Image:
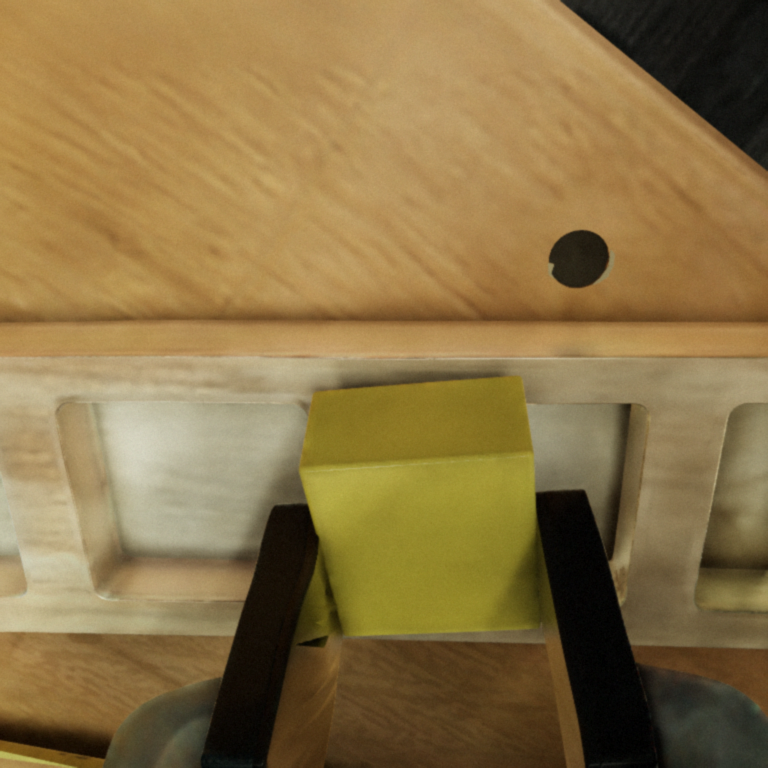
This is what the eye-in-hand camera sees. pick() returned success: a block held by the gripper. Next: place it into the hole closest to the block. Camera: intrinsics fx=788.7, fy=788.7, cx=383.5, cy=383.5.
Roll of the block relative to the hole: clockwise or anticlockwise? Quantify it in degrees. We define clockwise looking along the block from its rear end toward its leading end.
anticlockwise, 6°
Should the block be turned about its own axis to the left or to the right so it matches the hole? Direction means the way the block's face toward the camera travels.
right
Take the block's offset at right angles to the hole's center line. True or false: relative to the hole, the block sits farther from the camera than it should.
False
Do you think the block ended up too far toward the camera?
Yes
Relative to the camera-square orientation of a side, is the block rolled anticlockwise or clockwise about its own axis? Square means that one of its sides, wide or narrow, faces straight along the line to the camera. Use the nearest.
anticlockwise
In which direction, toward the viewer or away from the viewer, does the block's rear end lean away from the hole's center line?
away
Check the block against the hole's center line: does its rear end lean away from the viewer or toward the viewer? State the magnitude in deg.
away, 11°
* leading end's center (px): (428, 471)
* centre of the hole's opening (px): (509, 512)
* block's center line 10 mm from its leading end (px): (428, 521)
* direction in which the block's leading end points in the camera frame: [0.05, -0.58, 0.81]
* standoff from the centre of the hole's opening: 6.8 mm
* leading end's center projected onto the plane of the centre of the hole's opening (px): (428, 448)
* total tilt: 11°
